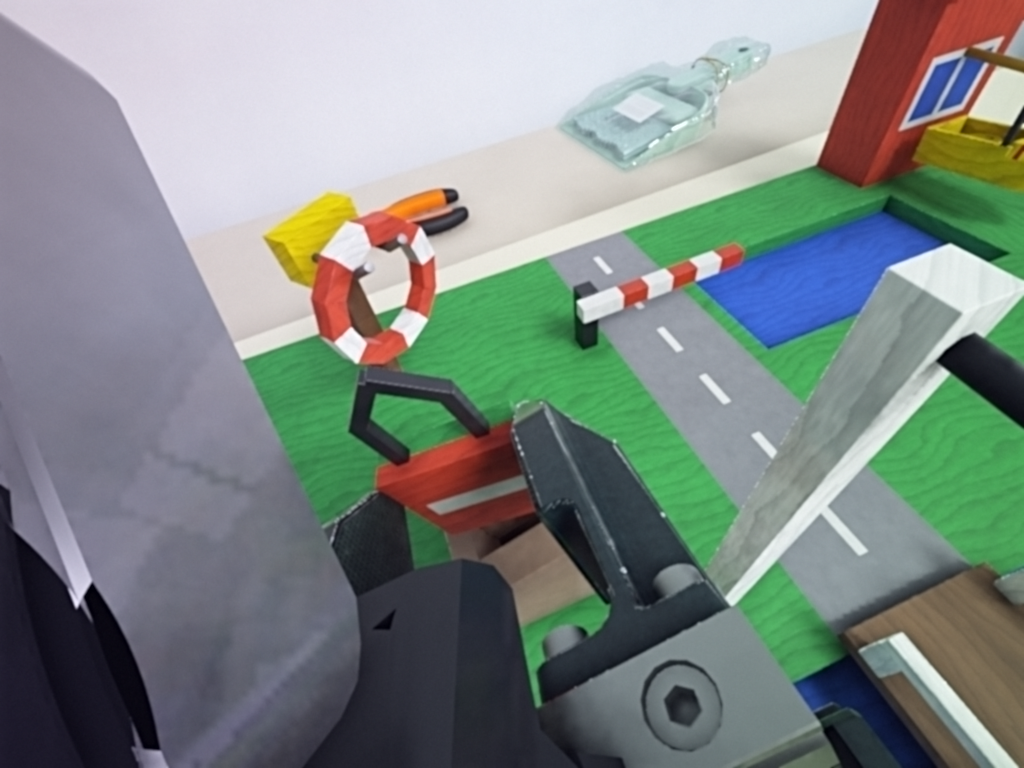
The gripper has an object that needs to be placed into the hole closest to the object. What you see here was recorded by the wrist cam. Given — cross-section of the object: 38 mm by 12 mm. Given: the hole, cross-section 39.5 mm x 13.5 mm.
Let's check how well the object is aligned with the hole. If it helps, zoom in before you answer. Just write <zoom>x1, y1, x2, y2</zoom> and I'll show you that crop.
<zoom>280, 300, 680, 700</zoom>
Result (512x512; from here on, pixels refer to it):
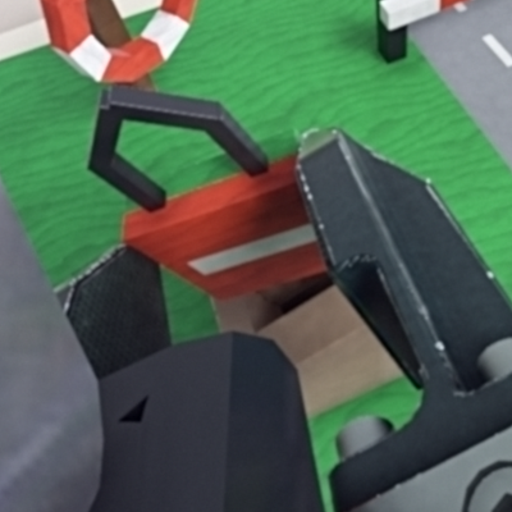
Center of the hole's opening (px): (309, 270)
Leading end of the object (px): (289, 256)
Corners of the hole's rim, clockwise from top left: (239, 286), (363, 208), (387, 253), (254, 333)
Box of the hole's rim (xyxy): [239, 208, 387, 333]
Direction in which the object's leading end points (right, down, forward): [0.40, 0.55, 0.73]
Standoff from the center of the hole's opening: 13 mm
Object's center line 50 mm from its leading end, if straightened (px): (155, 173)
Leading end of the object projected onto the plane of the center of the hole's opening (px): (312, 271)

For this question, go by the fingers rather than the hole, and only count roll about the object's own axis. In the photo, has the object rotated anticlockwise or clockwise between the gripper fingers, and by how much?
It has rotated 12.5° clockwise between the fingers.

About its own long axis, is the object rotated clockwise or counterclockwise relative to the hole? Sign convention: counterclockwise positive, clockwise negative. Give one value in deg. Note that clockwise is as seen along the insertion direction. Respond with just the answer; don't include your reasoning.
-13.7

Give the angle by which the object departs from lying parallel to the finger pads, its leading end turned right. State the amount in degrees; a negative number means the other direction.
-0.5

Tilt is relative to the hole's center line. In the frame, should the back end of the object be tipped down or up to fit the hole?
down

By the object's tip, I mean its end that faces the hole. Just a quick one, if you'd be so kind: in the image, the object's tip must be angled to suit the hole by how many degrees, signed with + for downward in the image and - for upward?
-5.1°

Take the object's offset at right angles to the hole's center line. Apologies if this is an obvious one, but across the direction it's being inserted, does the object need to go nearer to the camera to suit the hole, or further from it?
further

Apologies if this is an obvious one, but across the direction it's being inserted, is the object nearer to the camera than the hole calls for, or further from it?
nearer
